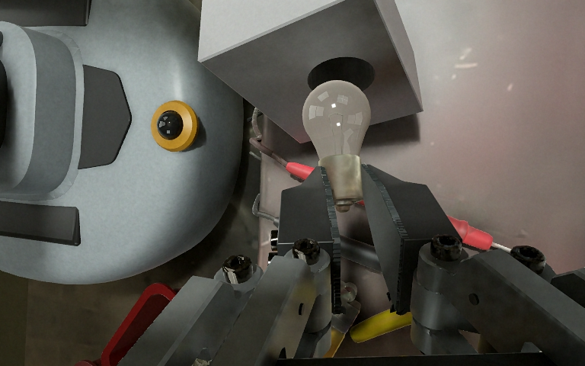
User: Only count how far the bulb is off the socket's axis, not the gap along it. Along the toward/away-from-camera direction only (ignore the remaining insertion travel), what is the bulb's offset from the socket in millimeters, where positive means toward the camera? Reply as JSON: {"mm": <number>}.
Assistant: {"mm": 2.2}
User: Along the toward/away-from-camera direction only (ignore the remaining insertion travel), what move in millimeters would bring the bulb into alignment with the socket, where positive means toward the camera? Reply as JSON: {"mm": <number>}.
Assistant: {"mm": -2.2}
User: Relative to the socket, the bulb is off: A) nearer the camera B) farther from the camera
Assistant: A
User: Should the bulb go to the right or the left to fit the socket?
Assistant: It should go to the right.
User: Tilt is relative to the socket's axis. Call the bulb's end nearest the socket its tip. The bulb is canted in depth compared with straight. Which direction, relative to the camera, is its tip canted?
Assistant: Toward the camera
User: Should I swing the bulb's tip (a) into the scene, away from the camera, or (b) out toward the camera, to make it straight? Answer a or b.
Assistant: a
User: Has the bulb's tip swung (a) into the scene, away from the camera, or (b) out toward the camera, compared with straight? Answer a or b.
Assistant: b
